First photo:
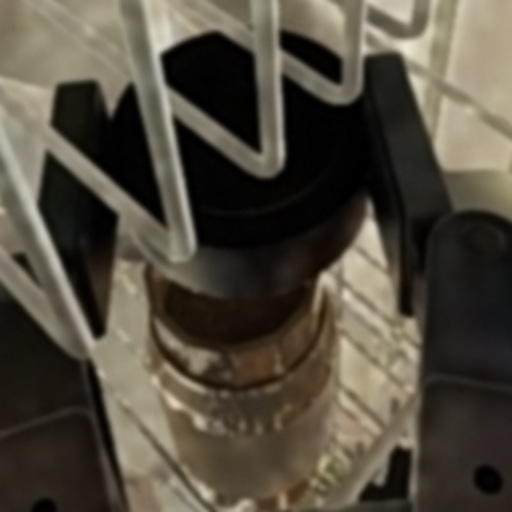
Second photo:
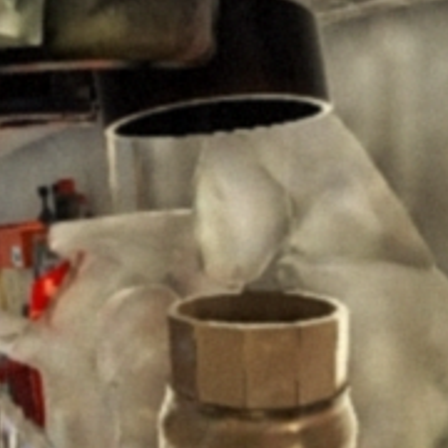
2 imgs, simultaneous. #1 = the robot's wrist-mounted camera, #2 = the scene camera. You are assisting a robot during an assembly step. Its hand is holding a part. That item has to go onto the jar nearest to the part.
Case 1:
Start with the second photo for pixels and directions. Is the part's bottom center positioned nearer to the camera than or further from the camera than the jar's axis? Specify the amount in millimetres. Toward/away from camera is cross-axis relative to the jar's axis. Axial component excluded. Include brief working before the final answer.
The second photo: bottom at (218, 119), jar at (256, 304)
The first photo: bottom at (245, 183), jar at (230, 269)
Let g be the gap along the axis, d the offset away from the second photo's camera, and s the offset to the right in the second photo
s ≈ -6.0 mm
In the second photo it looks 36.9 mm out along the axis: 0.98 g + 0.2 d + 0.01 s = 36.9
In the first photo it looks 5.1 mm across the axis (right is positive): -1.0 d - 0.01 s = 5.1
Solving: g = 38.7 mm, d = -5.0 mm
Answer: Nearer, 5.0 mm

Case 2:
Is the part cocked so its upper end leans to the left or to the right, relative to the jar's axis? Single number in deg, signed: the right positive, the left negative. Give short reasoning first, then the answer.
Bottom at (218, 119)
10 mm back along its center line: (210, 72)
If it were straight, that would be at (214, 71)
The difference has a component of 3.8 px to the left
At about 5.2 px/mm, that's 3.8 / 5.2 = 0.7 mm
Its upper end leans asin(0.7 / 10) = 4° that way, so its bottom points to the right
Answer: -4
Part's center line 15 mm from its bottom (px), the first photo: (239, 136)
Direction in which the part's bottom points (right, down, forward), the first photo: [0.11, 0.64, 0.76]
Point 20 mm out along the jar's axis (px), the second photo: (253, 211)
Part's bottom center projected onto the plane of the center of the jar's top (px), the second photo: (228, 310)
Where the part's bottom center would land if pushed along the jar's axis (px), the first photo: (258, 289)
